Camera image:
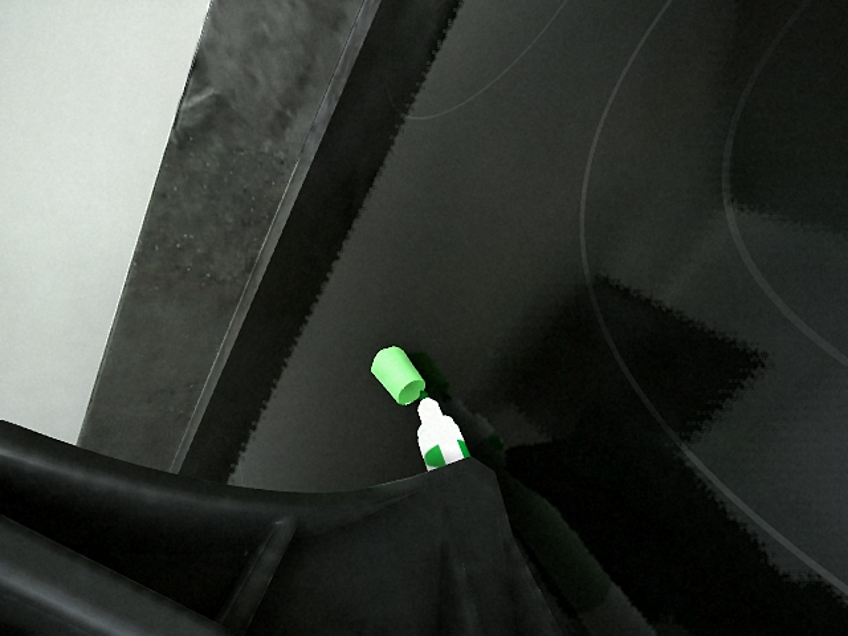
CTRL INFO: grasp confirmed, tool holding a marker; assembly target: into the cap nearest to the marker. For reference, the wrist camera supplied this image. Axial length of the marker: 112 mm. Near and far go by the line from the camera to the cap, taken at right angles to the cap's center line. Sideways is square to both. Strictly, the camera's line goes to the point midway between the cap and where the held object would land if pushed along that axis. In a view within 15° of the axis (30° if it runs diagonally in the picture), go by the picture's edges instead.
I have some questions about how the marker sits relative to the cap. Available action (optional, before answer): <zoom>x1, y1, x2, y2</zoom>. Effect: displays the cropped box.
<zoom>350, 350, 490, 490</zoom>
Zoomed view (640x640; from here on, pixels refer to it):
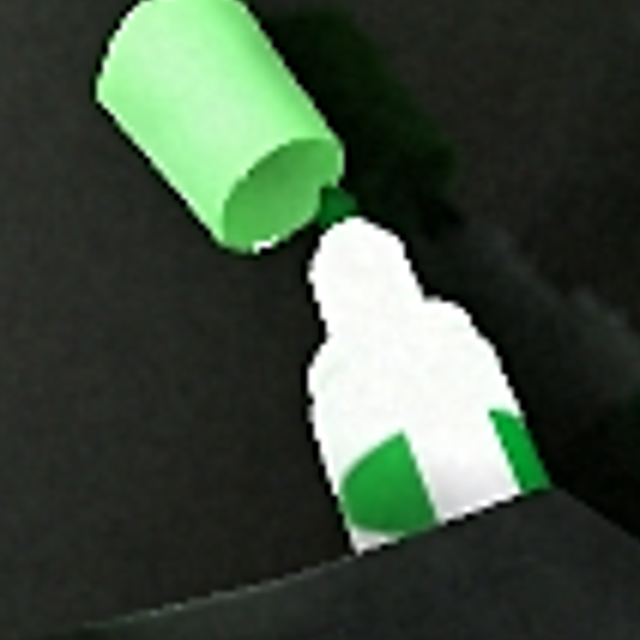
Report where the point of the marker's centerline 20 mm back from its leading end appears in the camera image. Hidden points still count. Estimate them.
(393, 360)
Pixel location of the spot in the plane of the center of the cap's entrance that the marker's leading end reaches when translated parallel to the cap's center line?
(313, 169)
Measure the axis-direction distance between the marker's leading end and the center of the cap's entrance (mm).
2.7
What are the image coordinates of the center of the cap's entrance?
(281, 193)
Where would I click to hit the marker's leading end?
(327, 187)
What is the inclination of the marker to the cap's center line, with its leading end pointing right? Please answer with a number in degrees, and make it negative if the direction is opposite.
15
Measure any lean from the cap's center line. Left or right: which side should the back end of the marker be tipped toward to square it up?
Right
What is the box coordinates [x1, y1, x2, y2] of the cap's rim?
[221, 139, 339, 245]
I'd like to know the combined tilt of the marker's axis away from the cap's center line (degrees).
16
